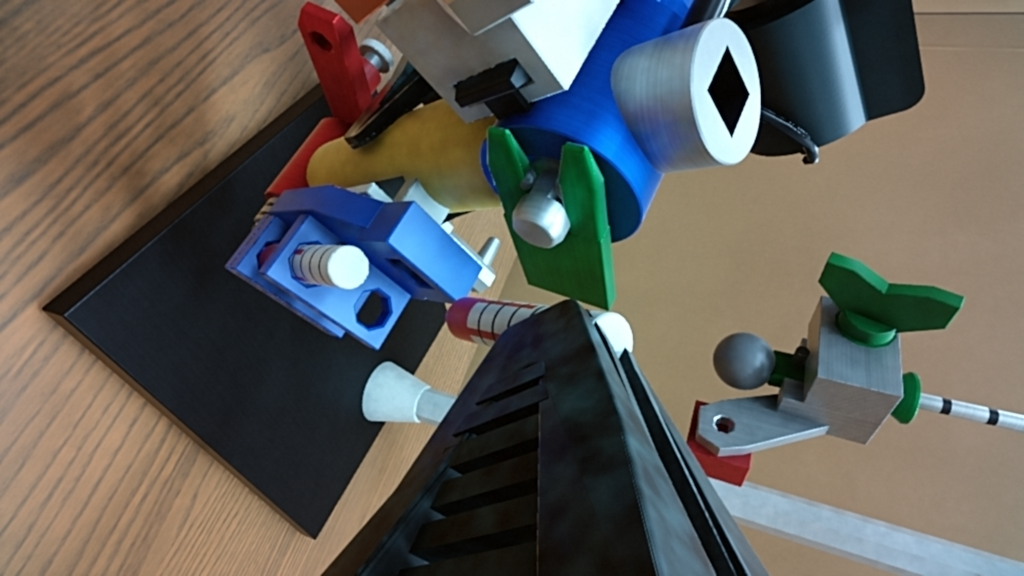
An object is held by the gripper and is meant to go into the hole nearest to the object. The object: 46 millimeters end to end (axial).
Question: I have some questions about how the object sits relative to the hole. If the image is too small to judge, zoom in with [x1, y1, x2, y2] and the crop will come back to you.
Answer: [270, 110, 600, 440]
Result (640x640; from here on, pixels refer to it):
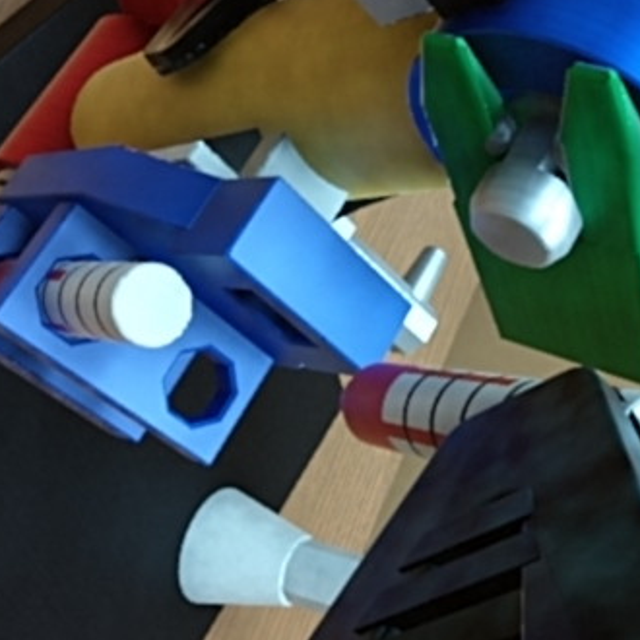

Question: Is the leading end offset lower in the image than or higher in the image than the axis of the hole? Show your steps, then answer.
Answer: Leading end at (368, 401), hole at (200, 386)
Gap along the axis ≈ 35.4 mm
Pushed straight in, it lands at (205, 373)
Its miss has a component of 14.4 px toward the top of the picture
Scale that way ≈ 7.53 px/mm
Offset = 14.4 / 7.53 = 1.9 mm
=> Higher

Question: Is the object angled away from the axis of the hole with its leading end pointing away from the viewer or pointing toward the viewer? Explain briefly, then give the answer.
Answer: Leading end at (368, 401)
10 mm back along its center line: (413, 410)
If it were straight, that would be at (428, 412)
The difference has a component of 14.2 px toward the viewer
At about 7.44 px/mm, that's 14.2 / 7.44 = 1.9 mm
Its rear end leans asin(1.9 / 10) = 11° that way, so its leading end points away from the viewer
=> Away
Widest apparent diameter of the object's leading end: 72 px
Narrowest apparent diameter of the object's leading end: 64 px
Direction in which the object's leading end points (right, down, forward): [-0.53, -0.04, 0.84]
